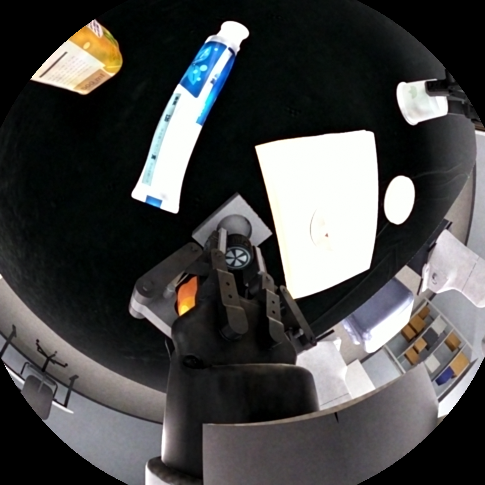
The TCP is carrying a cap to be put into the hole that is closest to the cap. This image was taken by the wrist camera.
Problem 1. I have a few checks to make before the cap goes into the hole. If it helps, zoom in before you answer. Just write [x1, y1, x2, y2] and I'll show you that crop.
[190, 190, 290, 290]
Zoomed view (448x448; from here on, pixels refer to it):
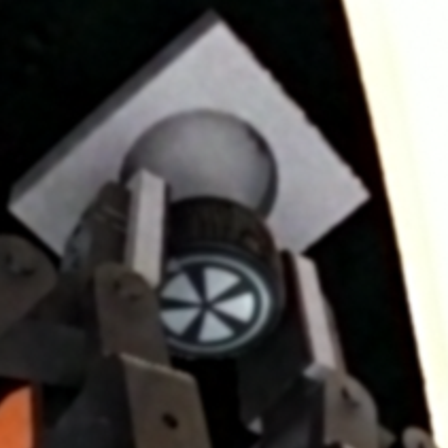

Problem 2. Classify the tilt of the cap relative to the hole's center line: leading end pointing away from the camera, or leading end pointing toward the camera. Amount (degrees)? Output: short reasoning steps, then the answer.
If it were straight, the cap would be seen about 29° from end-on
It's seen about 36° from end-on
Its rear end leans 36 - 29 = 7° away from the camera, so its leading end points toward the camera
Answer: 7 deg toward

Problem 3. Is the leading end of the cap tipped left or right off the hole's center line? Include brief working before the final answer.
Leading end at (205, 257)
10 mm back along its center line: (205, 286)
If it were straight, that would be at (211, 279)
The difference has a component of 7.5 px left
At about 4.9 px/mm, that's 7.5 / 4.9 = 1.5 mm
Its rear end leans asin(1.5 / 10) = 9° that way, so its leading end points right
Answer: right

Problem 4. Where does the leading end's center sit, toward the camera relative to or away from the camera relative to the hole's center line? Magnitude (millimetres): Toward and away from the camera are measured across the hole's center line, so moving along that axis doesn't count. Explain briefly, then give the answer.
Leading end at (205, 257), hole at (199, 186)
Gap along the axis ≈ 15.2 mm
Pushed straight in, it lands at (196, 227)
Its miss has a component of 38.0 px away from the camera
Scale that way ≈ 3.97 px/mm
Offset = 38.0 / 3.97 = 9.6 mm
Answer: 9.6 mm away

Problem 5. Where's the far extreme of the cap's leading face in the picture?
(223, 311)

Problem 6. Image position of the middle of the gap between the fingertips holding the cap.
(203, 262)

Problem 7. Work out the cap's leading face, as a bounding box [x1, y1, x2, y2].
[131, 194, 278, 313]

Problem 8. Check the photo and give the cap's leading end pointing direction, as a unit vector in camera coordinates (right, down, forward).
[-0.04, -0.57, 0.82]

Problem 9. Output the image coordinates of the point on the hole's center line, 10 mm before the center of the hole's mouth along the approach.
(204, 204)

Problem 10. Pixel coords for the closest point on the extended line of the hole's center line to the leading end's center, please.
(208, 214)

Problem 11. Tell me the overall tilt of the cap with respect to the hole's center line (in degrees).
11
